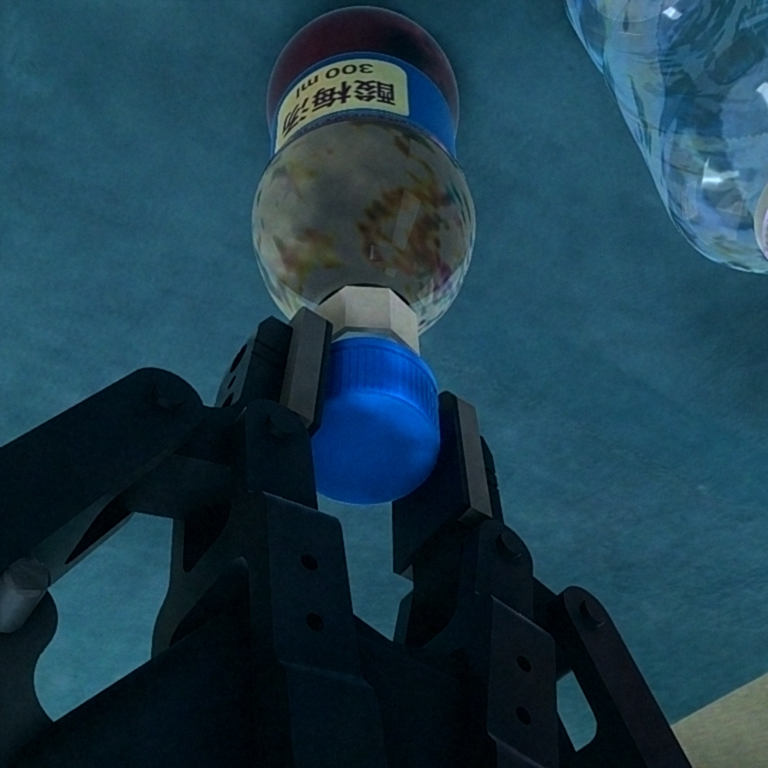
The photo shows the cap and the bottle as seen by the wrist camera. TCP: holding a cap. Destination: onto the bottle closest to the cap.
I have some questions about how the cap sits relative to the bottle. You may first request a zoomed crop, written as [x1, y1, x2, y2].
[250, 270, 510, 530]
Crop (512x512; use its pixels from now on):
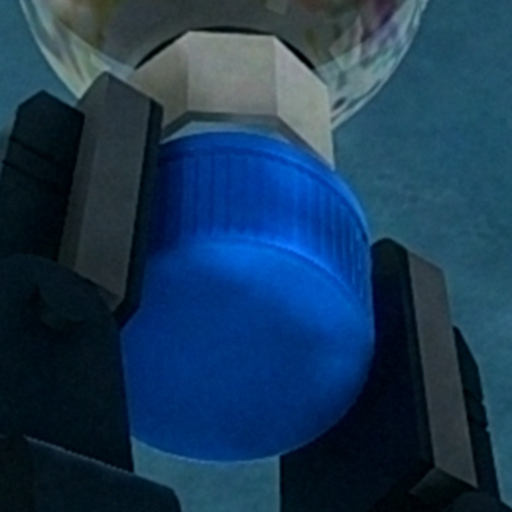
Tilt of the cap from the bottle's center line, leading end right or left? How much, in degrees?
0.8 deg right
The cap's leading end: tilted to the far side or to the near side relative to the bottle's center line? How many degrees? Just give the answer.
6.5 deg to the far side
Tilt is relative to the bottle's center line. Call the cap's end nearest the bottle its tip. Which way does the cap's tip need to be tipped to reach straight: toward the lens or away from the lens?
Toward the lens, by 6.5°.
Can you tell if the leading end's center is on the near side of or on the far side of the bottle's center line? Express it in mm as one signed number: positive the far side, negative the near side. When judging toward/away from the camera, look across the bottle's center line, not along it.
-1.6
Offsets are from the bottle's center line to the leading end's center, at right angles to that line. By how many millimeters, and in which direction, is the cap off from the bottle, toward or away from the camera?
1.6 mm toward the camera
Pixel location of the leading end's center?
(225, 251)
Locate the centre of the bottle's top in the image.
(225, 195)
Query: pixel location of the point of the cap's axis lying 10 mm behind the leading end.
(224, 309)
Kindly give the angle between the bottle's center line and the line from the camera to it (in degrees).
40.8
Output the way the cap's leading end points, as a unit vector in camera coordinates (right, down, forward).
[-0.01, -0.58, 0.82]
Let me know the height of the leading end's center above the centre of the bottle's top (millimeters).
11.0
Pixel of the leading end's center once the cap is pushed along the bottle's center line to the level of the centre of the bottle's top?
(225, 184)
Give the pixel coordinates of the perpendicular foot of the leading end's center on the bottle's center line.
(225, 262)
